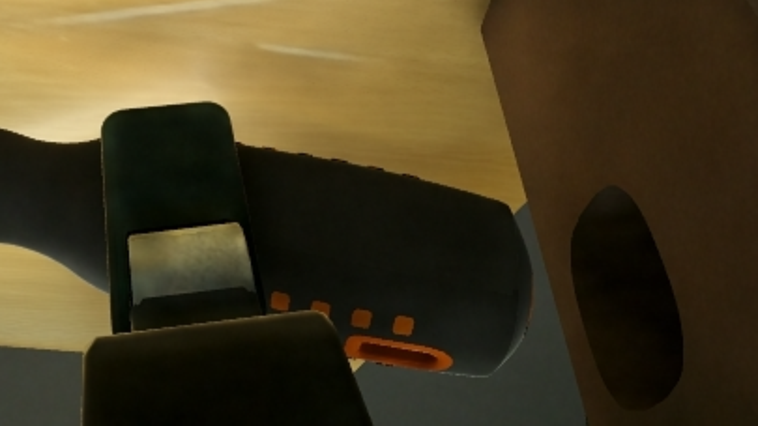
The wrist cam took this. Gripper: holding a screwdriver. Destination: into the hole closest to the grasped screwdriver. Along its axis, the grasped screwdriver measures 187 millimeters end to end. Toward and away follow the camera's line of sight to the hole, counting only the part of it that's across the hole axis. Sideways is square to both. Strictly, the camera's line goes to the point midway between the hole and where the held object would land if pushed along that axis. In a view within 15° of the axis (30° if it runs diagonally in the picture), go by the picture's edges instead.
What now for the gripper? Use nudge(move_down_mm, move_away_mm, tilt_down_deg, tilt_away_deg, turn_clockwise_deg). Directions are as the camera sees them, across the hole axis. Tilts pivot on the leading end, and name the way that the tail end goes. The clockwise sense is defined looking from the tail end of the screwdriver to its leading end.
nudge(-0.3, 4.1, 11, -2, 0)
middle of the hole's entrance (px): (618, 295)
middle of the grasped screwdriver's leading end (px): (527, 295)
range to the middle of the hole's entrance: 15.0 cm
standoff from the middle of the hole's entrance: 16.7 mm
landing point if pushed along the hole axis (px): (630, 297)
